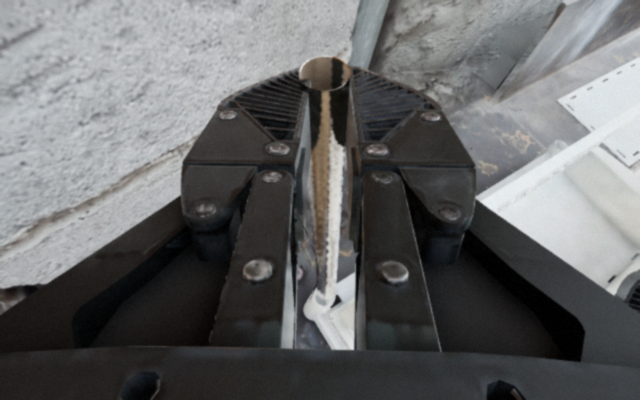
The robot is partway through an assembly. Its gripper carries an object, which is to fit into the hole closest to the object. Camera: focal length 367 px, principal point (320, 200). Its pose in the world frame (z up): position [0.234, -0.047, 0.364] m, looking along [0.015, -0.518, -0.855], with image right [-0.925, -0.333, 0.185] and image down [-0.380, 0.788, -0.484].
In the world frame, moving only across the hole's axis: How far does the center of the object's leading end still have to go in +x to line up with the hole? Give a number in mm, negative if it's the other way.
-0.5

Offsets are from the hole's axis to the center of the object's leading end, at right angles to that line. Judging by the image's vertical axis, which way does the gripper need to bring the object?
Down

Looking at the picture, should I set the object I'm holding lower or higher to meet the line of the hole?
lower

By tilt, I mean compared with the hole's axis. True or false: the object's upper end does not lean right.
true

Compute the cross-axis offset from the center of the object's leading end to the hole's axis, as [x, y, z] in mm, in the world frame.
[-0.5, 2.4, 0.0]

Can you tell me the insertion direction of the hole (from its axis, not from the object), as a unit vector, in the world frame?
[0.00, 0.00, -1.00]

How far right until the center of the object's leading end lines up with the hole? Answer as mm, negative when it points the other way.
-0.4

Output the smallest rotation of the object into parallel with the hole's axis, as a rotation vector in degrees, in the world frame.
[4, -11, 0]

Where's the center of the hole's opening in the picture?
(323, 296)

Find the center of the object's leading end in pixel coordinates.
(326, 290)

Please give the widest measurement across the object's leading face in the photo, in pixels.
18 px

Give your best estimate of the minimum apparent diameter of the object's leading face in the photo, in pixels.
18 px

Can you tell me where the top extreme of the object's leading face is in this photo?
(326, 281)

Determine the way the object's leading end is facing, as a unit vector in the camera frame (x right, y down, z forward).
[0.02, 0.50, 0.87]

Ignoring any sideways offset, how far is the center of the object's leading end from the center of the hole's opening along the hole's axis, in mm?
Can't tell exactly at this size: about 0 to 17 mm. A closer look would help.

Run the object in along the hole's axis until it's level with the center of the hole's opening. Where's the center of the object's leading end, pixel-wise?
(324, 293)
